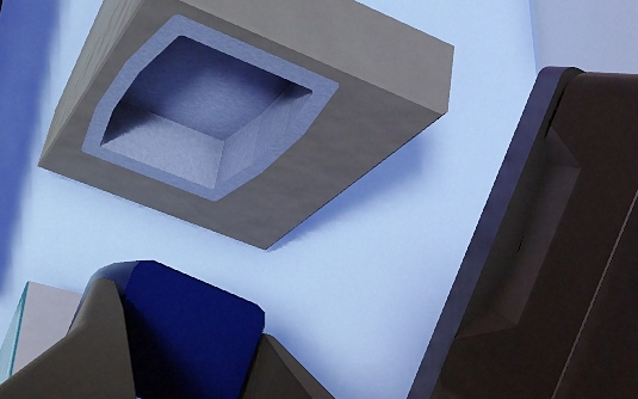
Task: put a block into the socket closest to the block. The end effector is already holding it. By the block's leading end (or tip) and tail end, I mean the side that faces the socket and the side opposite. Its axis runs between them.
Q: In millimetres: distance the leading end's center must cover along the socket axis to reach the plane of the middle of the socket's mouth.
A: 40 mm

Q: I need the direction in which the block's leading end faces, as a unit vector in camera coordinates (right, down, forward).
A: [0.34, -0.90, 0.25]

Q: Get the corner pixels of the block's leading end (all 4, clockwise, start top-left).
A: (85, 269), (133, 250), (278, 312), (204, 318)

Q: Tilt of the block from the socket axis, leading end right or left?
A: right

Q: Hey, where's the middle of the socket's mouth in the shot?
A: (198, 120)

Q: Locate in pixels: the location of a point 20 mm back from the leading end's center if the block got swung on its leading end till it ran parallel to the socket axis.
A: (151, 381)

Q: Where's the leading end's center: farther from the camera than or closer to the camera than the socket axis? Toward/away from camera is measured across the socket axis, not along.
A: farther

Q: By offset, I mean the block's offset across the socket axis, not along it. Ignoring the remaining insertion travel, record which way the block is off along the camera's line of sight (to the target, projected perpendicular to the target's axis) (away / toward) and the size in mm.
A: Away, 2 mm

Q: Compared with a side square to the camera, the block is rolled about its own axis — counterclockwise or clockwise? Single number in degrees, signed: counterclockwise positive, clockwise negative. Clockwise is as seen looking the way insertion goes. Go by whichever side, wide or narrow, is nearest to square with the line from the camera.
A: -12

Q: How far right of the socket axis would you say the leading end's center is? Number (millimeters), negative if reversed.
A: 3

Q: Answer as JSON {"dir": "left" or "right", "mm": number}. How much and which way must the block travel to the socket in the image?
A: {"dir": "left", "mm": 3}

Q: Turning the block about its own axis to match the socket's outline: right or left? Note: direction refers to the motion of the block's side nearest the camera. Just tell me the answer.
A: right

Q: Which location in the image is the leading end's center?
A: (173, 289)

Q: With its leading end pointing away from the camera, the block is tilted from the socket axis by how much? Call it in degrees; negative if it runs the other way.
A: -14

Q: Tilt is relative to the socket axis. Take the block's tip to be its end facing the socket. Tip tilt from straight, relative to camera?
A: 14° toward the camera.

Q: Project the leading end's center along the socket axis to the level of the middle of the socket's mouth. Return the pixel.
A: (210, 127)
